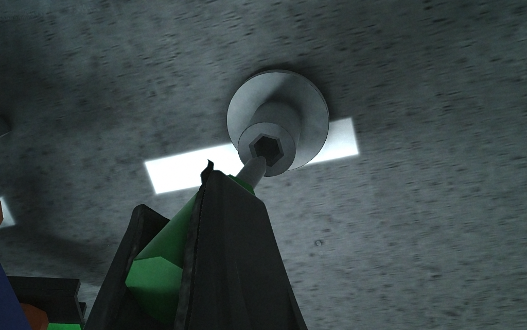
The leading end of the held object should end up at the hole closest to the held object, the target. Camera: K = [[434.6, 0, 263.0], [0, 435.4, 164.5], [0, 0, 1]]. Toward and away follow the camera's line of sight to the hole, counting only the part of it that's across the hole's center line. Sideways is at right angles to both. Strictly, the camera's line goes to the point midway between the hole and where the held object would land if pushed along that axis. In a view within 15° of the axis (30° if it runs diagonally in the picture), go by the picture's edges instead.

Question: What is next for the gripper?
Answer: Swing the held object's back end 7° right and 3° toward the camera, pivoting on its leading end. Shift the held object 0.9 mm away from the camera. Then push it straight in.
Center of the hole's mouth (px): [266, 150]
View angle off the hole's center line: 22°
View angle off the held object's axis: 27°
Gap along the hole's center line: 12.4 mm
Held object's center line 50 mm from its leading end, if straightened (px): [231, 235]
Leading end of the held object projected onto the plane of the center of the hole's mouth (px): [266, 147]
